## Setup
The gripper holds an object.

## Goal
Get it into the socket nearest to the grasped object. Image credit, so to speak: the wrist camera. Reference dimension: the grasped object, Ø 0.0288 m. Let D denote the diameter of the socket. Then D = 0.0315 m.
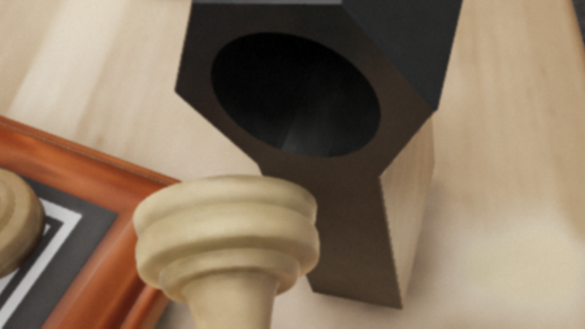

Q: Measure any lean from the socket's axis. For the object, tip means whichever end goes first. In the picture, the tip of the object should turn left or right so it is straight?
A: right

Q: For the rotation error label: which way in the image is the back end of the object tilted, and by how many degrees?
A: Right, 25°

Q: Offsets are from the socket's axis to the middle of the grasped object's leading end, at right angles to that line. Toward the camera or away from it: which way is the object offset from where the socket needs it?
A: Away
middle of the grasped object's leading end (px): (226, 213)
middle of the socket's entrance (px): (293, 101)
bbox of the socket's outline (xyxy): [210, 32, 380, 157]
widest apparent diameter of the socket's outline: 178 px
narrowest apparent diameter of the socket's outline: 113 px
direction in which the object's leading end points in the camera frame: [-0.11, -0.86, 0.49]
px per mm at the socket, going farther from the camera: 3.5
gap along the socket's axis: 24.2 mm
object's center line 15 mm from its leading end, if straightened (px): (188, 298)
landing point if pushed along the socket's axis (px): (274, 104)
